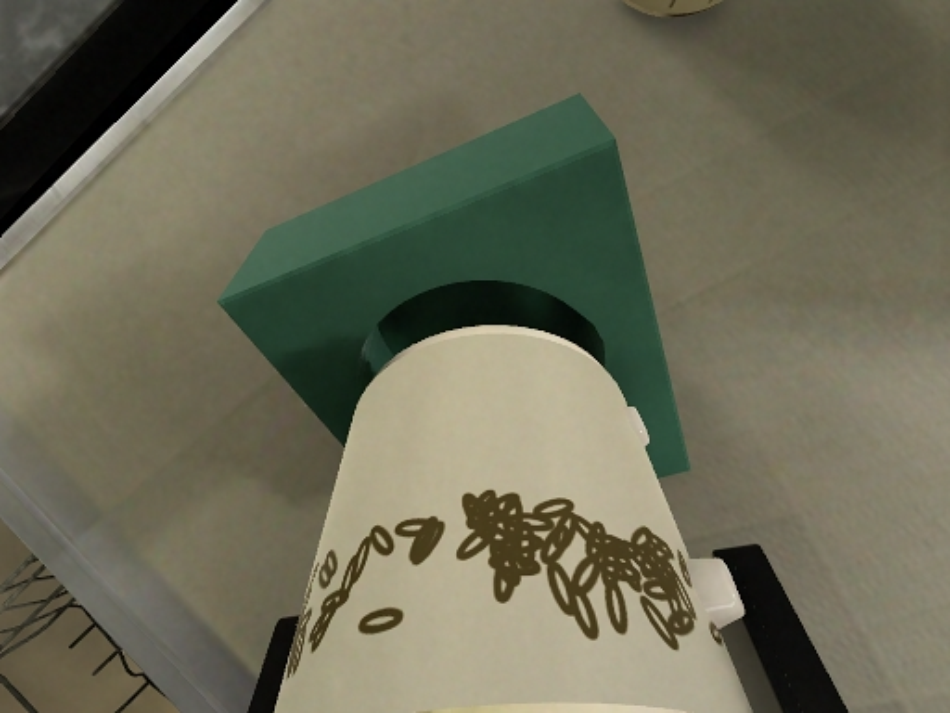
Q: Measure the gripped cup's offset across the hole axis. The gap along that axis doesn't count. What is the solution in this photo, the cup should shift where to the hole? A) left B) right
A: A

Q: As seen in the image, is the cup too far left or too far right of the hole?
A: Too far right

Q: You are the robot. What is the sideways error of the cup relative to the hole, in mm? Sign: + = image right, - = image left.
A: +1.1 mm

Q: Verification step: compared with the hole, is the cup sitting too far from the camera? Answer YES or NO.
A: NO

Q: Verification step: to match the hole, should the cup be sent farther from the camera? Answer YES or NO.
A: YES

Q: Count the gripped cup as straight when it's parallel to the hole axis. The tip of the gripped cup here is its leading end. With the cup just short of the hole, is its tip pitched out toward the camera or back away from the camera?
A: Out toward the camera

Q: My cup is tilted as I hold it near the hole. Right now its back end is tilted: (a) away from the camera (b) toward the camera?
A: a

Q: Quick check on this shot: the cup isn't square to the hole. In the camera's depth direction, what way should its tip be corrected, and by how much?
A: Away from the camera, 2°
